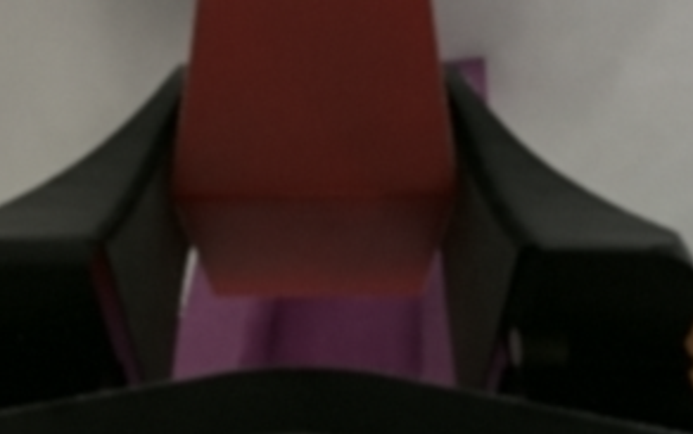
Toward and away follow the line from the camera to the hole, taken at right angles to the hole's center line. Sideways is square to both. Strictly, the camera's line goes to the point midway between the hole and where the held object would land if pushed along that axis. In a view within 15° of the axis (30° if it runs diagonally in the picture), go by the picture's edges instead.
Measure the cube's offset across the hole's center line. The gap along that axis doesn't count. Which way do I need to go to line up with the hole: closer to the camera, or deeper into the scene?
Closer to the camera.
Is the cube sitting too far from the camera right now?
Yes
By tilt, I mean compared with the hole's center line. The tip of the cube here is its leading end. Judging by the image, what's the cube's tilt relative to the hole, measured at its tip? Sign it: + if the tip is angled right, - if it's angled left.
-10°
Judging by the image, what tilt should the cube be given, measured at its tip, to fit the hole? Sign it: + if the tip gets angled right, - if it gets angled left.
10°
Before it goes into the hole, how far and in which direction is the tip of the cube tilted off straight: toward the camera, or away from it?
11° away from the camera
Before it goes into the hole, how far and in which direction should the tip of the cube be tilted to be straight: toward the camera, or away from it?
11° toward the camera
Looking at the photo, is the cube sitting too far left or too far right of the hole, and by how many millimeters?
Too far right, 5.7 mm
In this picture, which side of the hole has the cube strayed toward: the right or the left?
It has strayed toward the right.
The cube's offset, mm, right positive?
5.7 mm
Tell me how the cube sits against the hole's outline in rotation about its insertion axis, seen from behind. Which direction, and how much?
Counterclockwise, 5 degrees
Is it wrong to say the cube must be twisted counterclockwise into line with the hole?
Yes
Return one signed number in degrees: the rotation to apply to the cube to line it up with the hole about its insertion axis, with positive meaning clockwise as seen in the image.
5
